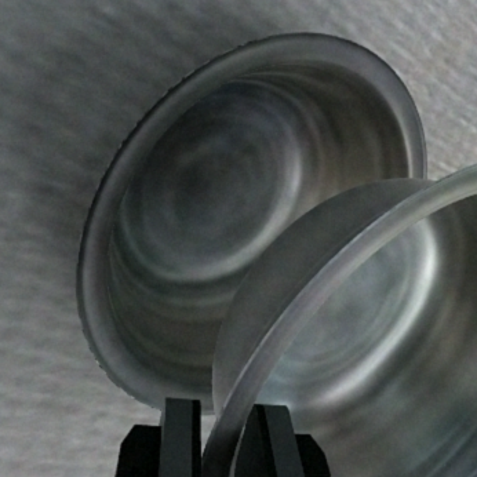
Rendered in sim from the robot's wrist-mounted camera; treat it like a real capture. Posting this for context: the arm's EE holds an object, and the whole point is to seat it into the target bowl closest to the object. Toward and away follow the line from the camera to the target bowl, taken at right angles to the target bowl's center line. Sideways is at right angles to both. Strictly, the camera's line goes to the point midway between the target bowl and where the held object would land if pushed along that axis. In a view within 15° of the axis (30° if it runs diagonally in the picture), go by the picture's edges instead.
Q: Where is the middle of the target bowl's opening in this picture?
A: (282, 237)

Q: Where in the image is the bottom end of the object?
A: (334, 300)

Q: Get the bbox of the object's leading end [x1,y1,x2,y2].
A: [227, 194, 423, 397]

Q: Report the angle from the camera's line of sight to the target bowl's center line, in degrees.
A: 45°

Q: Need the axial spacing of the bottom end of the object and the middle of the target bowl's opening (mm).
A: 28.7 mm

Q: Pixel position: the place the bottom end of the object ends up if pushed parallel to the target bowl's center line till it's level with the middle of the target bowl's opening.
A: (280, 258)

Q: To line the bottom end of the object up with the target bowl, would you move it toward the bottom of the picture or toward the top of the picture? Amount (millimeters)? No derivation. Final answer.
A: up, 5.9 mm

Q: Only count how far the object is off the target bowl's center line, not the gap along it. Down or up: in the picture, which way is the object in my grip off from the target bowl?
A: down

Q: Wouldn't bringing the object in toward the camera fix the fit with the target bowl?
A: Yes
